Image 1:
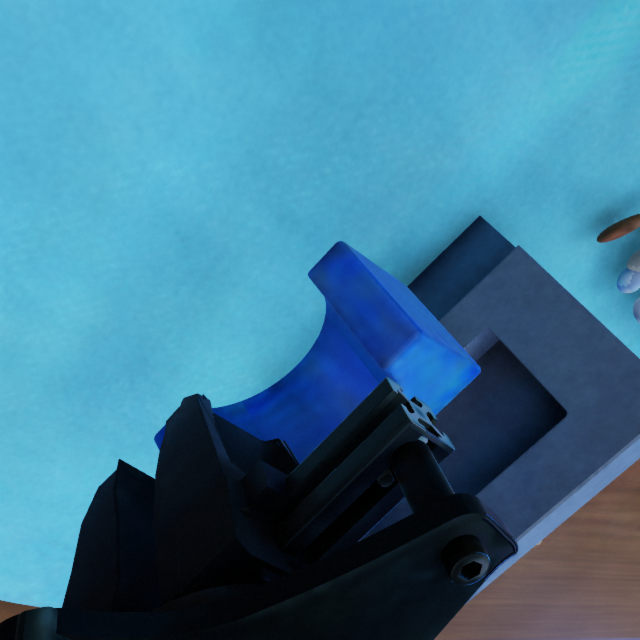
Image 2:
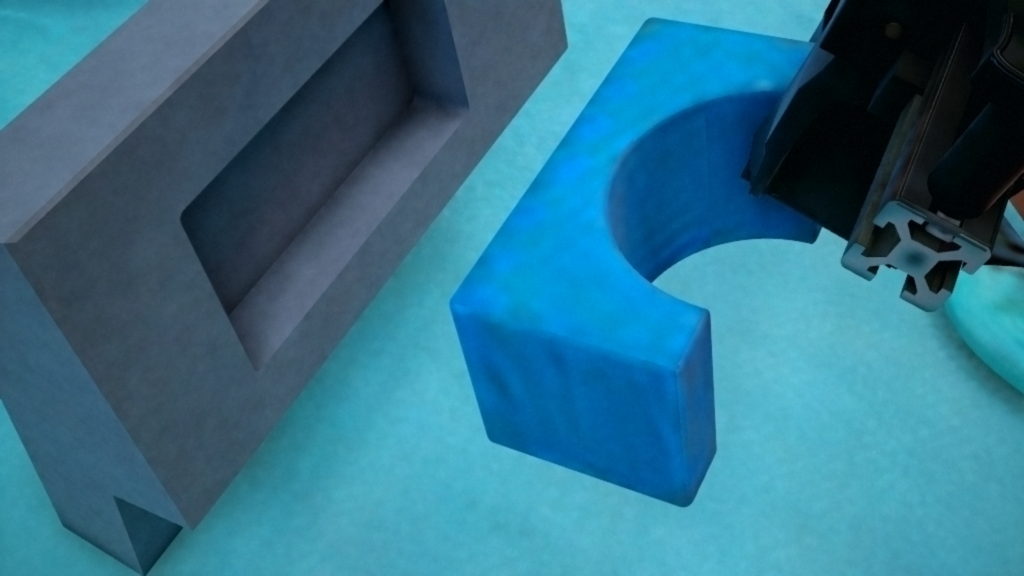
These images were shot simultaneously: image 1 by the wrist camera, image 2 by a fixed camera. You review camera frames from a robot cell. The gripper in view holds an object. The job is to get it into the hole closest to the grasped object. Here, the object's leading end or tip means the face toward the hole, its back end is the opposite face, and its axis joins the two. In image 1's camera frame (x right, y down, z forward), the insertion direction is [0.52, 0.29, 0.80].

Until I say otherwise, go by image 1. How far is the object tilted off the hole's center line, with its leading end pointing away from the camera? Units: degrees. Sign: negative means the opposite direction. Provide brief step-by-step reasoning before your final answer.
If it were straight, the object would be seen about 31° from end-on
It's seen about 32° from end-on
Its back end leans 32 - 31 = 1° away from the camera, so its leading end points toward the camera
Final answer: -1

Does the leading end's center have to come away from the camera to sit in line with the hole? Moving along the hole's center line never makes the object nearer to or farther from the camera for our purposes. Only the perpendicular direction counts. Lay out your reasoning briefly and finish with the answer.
Image 1: leading end at (350, 416), hole at (436, 448)
Image 2: leading end at (568, 220), hole at (347, 155)
Let g be the gap along the axis, d the offset away from image 1's camera, and s the offset downward in image 1
s ≈ 0.2 mm
In image 1 it looks 20.5 mm out along the axis: 0.41 g + 0.91 d = 20.5
In image 2 it looks 31.8 mm out along the axis: 0.82 g + 0.56 d + 0.12 s = 31.8
Solving: g = 33.8 mm, d = 7.3 mm
Final answer: No

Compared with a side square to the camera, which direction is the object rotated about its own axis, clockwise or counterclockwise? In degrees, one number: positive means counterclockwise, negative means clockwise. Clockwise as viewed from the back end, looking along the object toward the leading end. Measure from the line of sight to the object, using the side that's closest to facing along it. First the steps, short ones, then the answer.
Across its leading end, its midline runs from (263, 502) to (443, 325)
Square to the camera, that would run from (303, 541) to (395, 296)
So it's rolled about 29° clockwise
Final answer: -29

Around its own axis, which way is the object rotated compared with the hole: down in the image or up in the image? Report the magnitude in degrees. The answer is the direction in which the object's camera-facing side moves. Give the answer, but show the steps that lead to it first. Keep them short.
Across its leading end, its midline runs from (263, 502) to (443, 325)
Matched to the hole, that would run from (262, 500) to (444, 326)
So it's rolled about 1° up in the image
Final answer: Up, 1°
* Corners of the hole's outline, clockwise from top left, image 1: (323, 478), (487, 326), (569, 413), (384, 574)
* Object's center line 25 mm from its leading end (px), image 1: (287, 392)
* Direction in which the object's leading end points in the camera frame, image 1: [0.53, 0.30, 0.79]
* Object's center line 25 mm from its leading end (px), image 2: (738, 266)
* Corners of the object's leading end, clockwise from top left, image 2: (647, 12), (659, 161), (484, 442), (443, 302)
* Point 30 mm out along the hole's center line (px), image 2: (525, 200)
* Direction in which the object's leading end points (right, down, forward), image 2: [-0.87, -0.26, 0.42]
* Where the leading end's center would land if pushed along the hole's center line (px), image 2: (371, 170)
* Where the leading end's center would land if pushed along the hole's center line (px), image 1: (412, 440)
